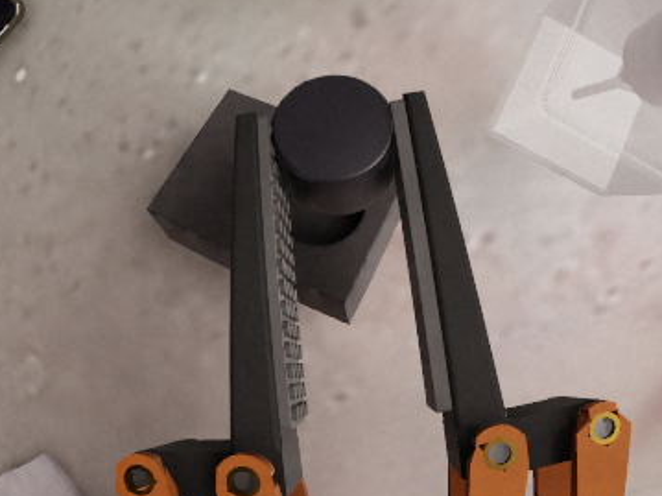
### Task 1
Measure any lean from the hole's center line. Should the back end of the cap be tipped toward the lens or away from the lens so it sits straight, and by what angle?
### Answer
Away from the lens, 4.2°

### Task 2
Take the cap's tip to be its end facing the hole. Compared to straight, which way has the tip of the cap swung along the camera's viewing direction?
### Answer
Away from the camera

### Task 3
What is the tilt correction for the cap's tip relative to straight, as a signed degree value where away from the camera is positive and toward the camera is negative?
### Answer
-4.2°

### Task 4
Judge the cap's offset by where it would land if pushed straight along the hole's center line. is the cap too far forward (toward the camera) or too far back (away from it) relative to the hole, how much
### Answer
too far forward, 8 mm

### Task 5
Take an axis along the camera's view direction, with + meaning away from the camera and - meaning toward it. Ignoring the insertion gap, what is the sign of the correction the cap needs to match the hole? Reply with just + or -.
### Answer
+

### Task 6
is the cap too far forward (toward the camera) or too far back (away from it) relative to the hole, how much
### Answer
too far forward, 8 mm

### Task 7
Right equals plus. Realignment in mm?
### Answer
-7 mm
